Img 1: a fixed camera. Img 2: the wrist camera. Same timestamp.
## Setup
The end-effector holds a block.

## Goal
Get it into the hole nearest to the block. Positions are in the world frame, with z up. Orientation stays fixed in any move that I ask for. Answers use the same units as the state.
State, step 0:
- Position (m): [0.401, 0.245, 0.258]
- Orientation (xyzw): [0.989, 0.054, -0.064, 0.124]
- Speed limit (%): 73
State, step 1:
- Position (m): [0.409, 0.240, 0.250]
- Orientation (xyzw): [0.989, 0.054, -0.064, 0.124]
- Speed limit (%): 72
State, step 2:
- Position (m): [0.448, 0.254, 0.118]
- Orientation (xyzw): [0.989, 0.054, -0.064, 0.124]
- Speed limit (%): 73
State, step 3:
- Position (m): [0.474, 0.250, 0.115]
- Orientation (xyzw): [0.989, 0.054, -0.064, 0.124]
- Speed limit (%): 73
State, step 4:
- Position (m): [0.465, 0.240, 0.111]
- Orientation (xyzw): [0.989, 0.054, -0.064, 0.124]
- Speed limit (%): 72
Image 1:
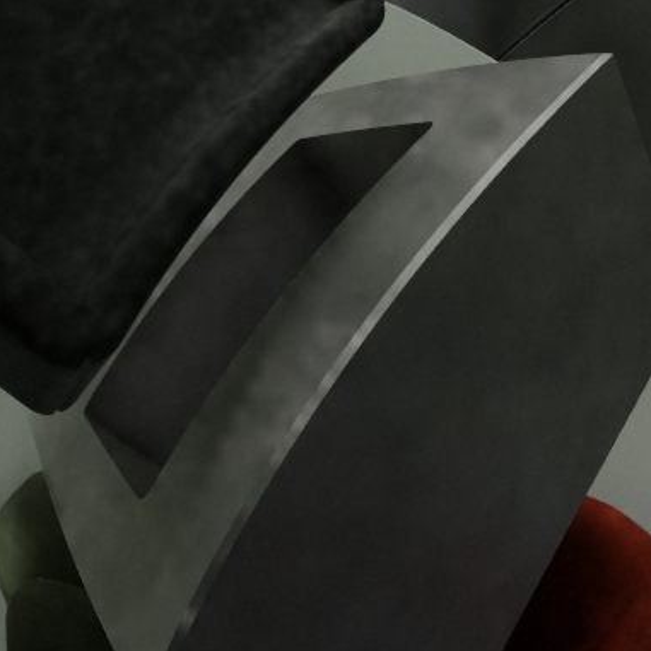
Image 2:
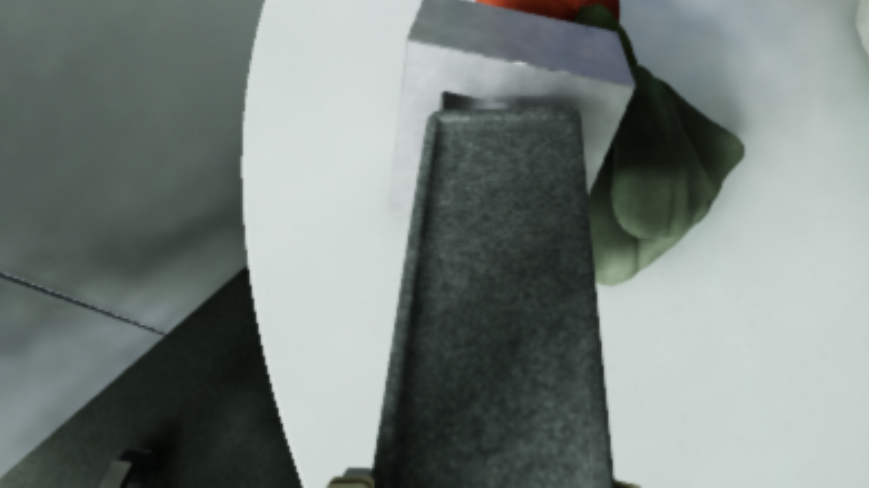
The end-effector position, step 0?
[0.401, 0.245, 0.258]
